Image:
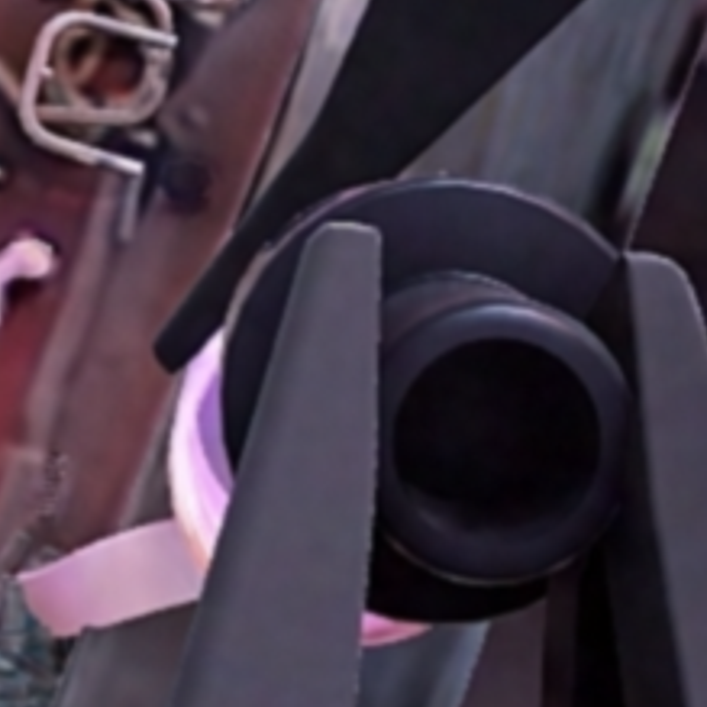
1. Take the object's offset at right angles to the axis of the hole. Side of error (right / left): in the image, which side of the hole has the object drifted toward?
Right
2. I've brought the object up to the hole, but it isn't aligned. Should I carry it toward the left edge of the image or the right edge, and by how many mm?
The left edge, 2.5 mm
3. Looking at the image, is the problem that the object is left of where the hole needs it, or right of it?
It's right of it.
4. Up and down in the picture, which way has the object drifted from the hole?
Up
